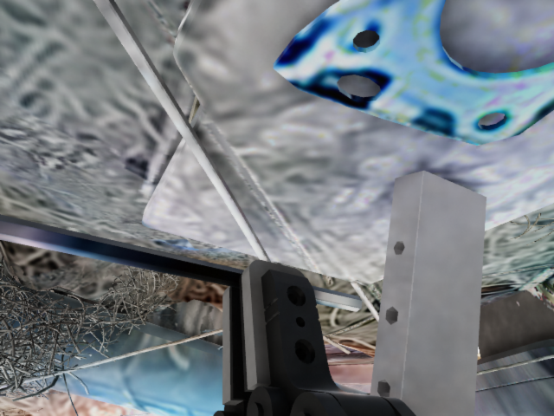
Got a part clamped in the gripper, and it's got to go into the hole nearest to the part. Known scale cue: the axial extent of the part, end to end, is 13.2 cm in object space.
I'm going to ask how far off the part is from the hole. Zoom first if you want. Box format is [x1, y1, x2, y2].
[290, 250, 400, 360]
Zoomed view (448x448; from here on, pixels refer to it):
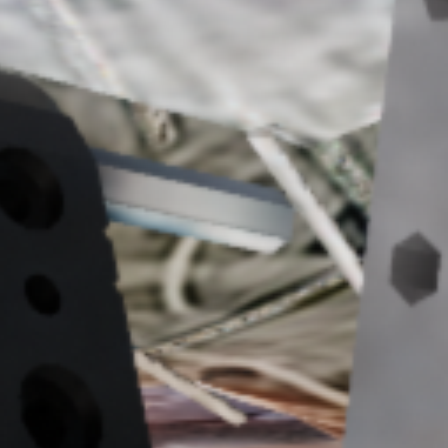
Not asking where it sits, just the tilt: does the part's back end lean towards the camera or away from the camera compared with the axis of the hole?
Towards
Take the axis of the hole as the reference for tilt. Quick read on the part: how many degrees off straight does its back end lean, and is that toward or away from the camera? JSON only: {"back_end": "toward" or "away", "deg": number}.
{"back_end": "toward", "deg": 3.1}
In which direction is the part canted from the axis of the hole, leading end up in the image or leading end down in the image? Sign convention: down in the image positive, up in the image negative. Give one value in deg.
0.5
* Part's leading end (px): (274, 221)
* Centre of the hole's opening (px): (414, 268)
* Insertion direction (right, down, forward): [0.87, 0.26, 0.41]
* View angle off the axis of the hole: 46.2°
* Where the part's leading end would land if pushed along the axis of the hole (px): (415, 249)
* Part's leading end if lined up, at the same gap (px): (272, 240)
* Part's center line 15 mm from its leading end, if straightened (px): (144, 195)
